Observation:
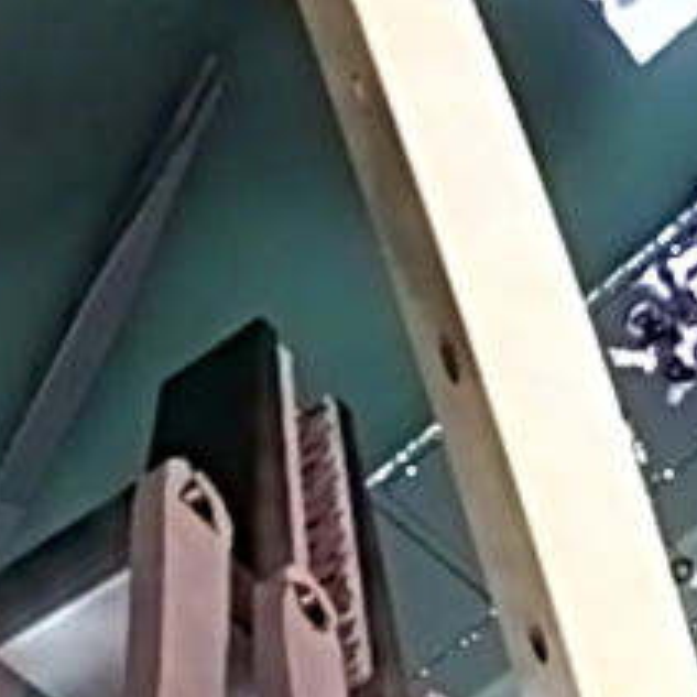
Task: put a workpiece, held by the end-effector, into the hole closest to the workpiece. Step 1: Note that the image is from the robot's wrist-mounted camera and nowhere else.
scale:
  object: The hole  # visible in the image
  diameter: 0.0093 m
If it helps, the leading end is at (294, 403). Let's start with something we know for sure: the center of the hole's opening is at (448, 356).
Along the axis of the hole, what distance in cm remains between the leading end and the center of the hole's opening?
2.37 cm
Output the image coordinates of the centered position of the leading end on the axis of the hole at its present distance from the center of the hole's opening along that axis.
(298, 399)
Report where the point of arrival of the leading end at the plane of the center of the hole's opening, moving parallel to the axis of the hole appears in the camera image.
(438, 362)
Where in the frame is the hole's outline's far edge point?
(441, 358)
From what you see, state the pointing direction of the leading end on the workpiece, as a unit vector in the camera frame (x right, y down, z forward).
[0.94, -0.33, 0.03]
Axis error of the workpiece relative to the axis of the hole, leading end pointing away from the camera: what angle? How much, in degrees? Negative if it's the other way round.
-4.6
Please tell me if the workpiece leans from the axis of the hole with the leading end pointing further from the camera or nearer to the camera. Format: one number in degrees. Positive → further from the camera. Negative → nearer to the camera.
-4.6
